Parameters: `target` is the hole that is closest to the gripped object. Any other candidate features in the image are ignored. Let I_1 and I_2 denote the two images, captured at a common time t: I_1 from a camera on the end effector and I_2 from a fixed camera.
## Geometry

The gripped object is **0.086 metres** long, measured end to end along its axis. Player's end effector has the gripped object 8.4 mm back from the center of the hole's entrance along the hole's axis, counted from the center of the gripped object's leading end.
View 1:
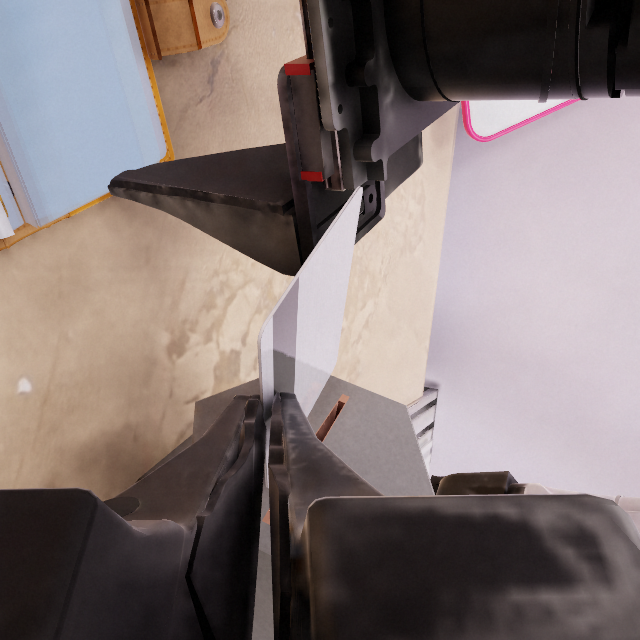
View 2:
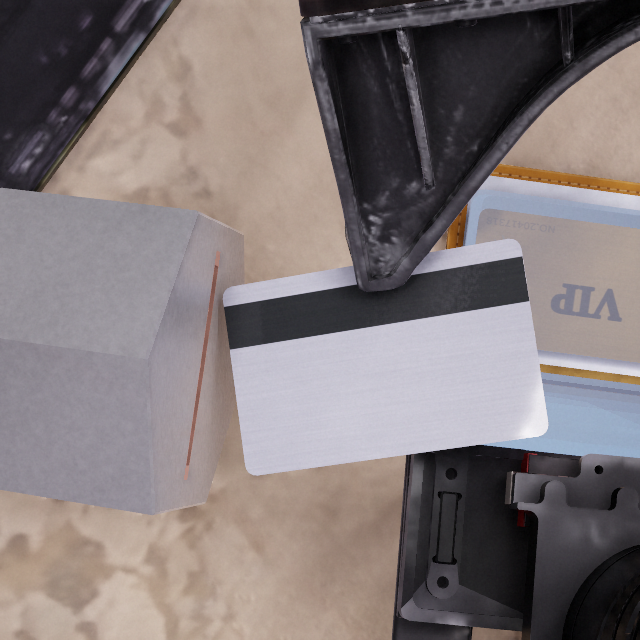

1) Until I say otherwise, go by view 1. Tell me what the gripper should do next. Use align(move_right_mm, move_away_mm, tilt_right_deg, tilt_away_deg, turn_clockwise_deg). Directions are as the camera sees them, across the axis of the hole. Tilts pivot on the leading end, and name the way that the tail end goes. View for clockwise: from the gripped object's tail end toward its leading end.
align(4.2, -4.9, 2, 16, 0)
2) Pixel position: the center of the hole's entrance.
x=310, y=451
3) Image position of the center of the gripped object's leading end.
x=303, y=422
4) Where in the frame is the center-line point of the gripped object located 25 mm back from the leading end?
x=306, y=385
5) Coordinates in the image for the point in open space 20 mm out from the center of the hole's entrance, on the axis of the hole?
x=318, y=411
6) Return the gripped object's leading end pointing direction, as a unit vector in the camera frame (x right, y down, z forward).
[-0.06, 0.60, 0.79]
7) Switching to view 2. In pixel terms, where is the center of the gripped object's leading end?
x=234, y=382
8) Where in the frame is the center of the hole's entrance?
x=202, y=365
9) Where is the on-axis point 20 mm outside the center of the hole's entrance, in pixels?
x=270, y=375
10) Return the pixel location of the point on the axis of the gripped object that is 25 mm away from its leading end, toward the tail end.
x=318, y=368
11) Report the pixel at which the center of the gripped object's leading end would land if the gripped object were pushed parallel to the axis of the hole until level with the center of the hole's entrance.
x=206, y=378
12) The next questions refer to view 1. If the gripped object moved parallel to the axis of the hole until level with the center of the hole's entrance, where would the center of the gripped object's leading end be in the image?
x=300, y=438
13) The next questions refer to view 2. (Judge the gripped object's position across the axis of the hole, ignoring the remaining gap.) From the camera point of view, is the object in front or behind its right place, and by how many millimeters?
Behind, 5.5 mm
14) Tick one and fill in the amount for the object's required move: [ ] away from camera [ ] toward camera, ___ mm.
Toward camera, 5.5 mm
